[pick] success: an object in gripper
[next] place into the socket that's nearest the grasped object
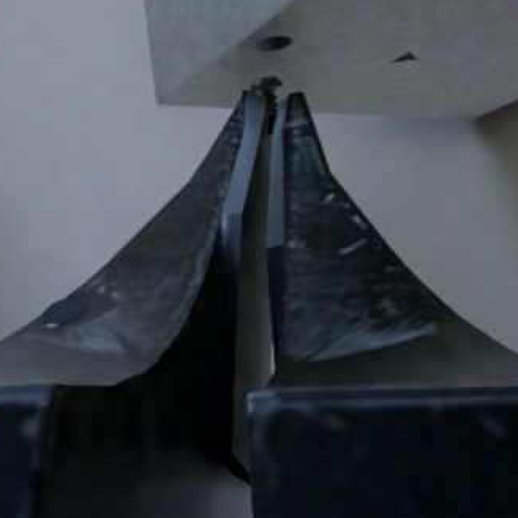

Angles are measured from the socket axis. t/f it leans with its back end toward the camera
false
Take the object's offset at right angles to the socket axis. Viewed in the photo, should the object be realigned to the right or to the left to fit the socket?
Right
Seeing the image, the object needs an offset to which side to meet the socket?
The right
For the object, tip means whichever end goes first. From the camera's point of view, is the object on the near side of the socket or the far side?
The far side.
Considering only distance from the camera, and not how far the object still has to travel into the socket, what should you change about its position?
Move it closer to the camera
